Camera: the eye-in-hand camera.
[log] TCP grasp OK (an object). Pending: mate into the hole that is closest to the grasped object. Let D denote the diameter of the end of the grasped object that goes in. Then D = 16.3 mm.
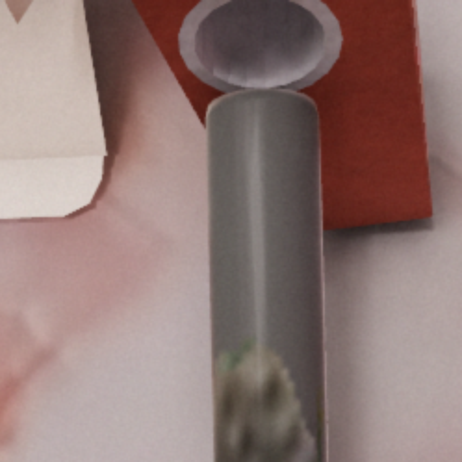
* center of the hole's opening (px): (260, 46)
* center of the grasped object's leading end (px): (261, 108)
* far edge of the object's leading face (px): (261, 127)
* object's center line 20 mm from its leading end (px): (264, 247)
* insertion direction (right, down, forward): [0.00, -0.96, 0.28]
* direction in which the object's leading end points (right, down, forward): [-0.02, -1.00, 0.01]
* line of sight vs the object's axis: 70°
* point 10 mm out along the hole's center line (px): (260, 110)
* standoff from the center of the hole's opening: 4 mm
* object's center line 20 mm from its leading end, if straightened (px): (262, 234)
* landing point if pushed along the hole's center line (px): (261, 86)
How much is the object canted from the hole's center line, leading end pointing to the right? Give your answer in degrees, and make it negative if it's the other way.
-1
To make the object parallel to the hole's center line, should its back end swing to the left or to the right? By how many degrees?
1° left
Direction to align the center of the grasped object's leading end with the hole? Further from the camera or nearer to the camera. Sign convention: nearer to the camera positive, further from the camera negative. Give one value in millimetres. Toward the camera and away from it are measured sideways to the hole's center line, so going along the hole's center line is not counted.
8
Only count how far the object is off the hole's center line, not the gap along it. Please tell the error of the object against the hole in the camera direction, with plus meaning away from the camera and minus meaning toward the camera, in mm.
+8 mm
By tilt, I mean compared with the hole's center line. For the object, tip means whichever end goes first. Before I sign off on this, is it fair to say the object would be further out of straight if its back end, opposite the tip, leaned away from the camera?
Yes
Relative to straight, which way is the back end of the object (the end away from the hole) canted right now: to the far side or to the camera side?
Far side
